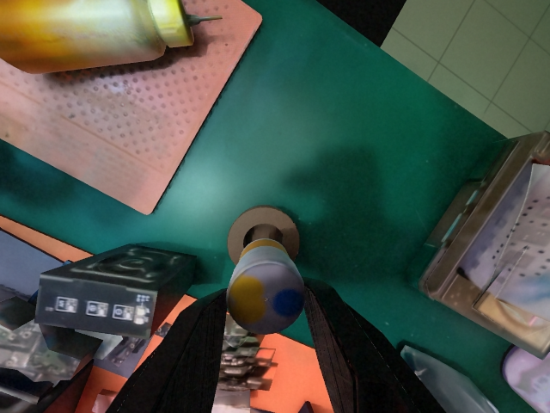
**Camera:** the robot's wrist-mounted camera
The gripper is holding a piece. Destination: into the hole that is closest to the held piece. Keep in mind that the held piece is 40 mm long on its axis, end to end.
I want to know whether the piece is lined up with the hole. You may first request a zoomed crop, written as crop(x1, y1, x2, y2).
crop(200, 200, 350, 350)
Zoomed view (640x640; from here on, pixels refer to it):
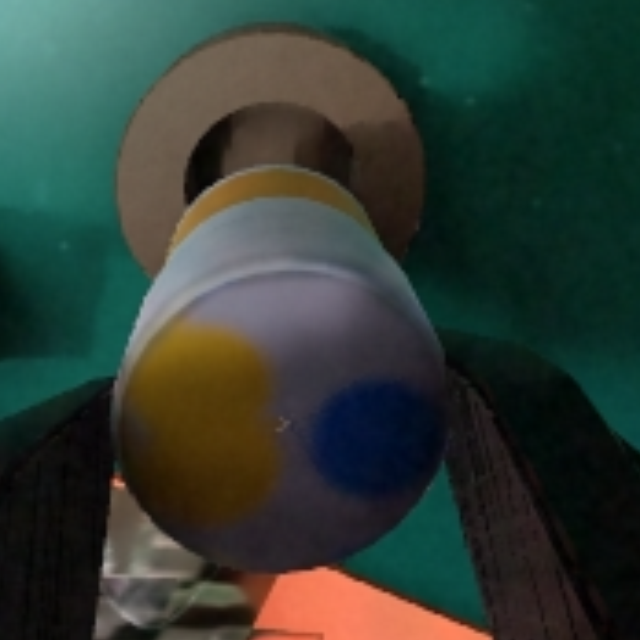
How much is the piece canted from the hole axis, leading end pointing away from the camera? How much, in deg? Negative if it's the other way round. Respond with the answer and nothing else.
+1
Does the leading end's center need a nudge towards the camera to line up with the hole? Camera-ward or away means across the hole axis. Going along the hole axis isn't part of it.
yes
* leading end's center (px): [274, 261]
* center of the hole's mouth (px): [273, 185]
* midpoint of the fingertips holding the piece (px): [280, 334]
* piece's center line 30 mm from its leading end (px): [276, 372]
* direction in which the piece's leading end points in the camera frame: [-0.07, -0.07, 0.99]
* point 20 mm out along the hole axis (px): [273, 225]
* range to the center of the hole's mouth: 13.3 cm
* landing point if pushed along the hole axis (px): [273, 204]
